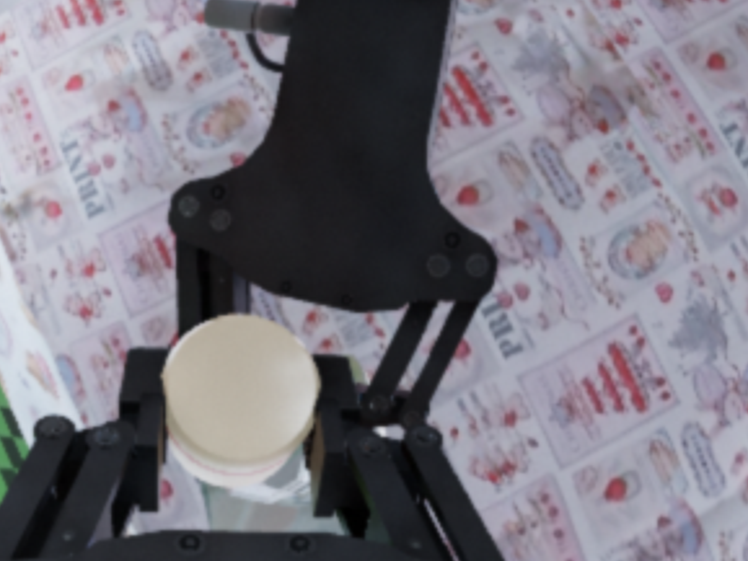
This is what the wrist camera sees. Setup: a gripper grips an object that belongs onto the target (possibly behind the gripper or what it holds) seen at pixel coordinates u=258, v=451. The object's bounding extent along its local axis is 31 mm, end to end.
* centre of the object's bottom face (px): (232, 421)
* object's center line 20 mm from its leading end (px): (238, 400)
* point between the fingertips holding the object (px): (236, 372)
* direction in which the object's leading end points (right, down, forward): [-0.02, 0.45, 0.89]
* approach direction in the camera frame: [0.25, 0.27, 0.93]
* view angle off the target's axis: 11°

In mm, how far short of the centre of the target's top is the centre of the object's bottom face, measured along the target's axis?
Can't tell exactly when looking along the axis: roughly 3 to 24 mm. A side view would settle it.
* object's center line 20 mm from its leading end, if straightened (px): (211, 419)
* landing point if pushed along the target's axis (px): (237, 422)

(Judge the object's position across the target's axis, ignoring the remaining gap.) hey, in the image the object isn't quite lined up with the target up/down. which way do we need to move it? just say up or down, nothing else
down

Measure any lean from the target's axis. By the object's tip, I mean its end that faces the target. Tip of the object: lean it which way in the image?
Right

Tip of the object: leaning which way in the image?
Left

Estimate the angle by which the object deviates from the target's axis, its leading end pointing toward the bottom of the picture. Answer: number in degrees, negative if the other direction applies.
11

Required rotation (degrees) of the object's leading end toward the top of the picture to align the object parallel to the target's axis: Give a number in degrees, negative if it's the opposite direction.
11
